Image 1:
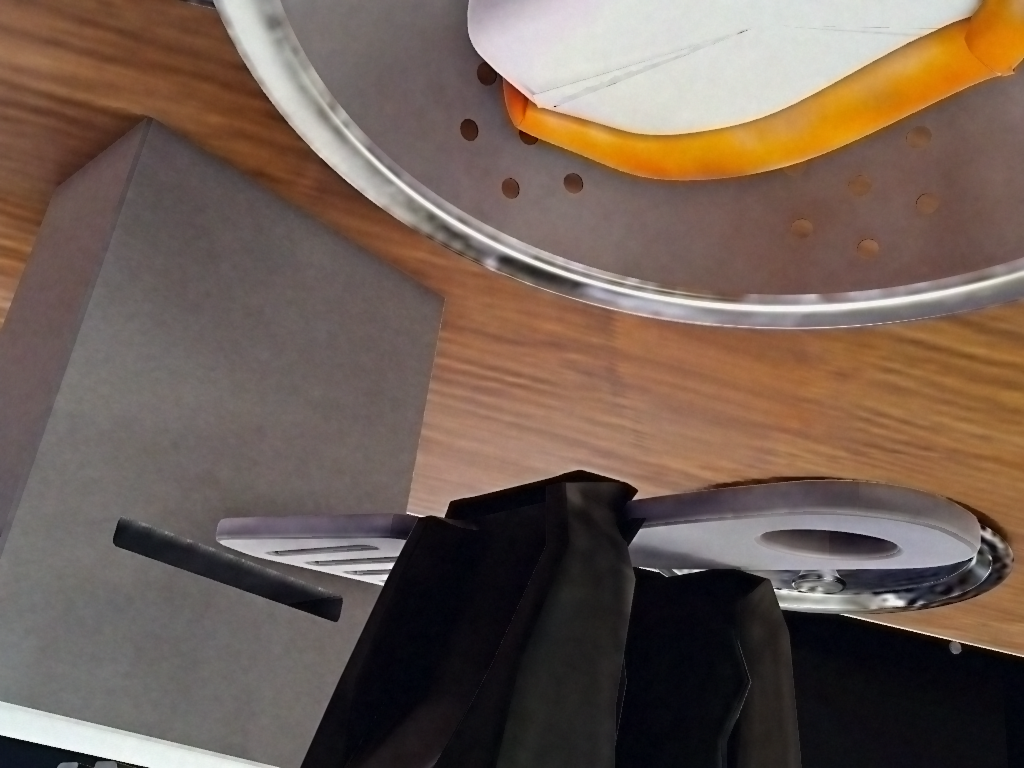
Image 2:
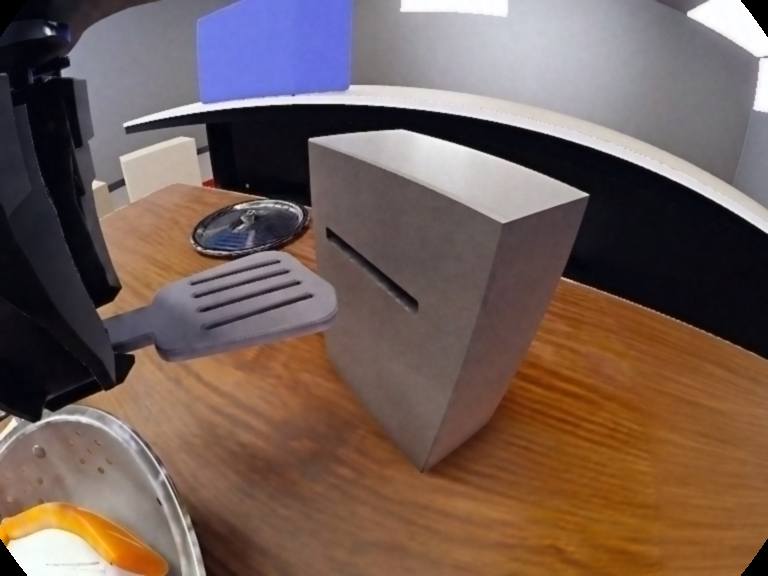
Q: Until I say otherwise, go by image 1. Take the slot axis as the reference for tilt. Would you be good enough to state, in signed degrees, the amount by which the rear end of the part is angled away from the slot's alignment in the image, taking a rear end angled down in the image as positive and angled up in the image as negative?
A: +5°

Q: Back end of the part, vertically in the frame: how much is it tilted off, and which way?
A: 5°, down

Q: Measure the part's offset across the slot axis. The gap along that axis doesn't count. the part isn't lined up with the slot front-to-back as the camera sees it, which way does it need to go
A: forward, toward the camera

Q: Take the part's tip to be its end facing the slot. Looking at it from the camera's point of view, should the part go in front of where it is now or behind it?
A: front

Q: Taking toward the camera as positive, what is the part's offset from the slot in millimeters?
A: -6 mm

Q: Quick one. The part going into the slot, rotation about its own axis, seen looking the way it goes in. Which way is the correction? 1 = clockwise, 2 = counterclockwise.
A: 1

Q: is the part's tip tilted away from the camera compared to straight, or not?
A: yes

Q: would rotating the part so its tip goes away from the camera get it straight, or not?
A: no

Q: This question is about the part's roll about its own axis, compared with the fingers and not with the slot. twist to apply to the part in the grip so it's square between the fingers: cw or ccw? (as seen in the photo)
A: cw

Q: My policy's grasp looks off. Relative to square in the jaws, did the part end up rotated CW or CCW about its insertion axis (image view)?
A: CCW

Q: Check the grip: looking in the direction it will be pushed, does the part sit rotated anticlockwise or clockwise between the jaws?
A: It sits rotated anticlockwise between the jaws.
